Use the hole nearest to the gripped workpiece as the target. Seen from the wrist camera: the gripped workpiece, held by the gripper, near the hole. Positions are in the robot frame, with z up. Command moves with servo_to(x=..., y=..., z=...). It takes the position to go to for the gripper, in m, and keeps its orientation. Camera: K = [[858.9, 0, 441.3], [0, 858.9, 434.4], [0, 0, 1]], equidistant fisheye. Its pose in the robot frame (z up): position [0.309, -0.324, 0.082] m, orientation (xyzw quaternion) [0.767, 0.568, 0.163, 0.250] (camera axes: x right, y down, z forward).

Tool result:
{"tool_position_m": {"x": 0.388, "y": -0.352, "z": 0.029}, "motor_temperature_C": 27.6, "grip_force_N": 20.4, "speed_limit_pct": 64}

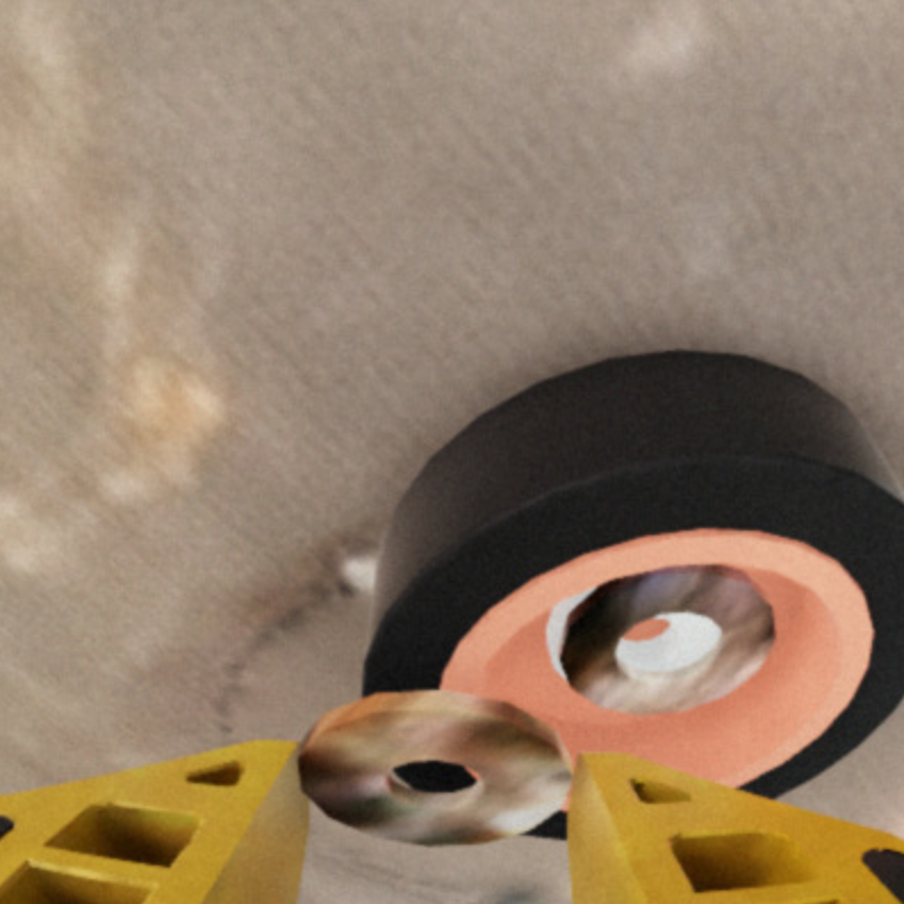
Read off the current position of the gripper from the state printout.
{"x": 0.388, "y": -0.352, "z": 0.029}
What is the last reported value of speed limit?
64%
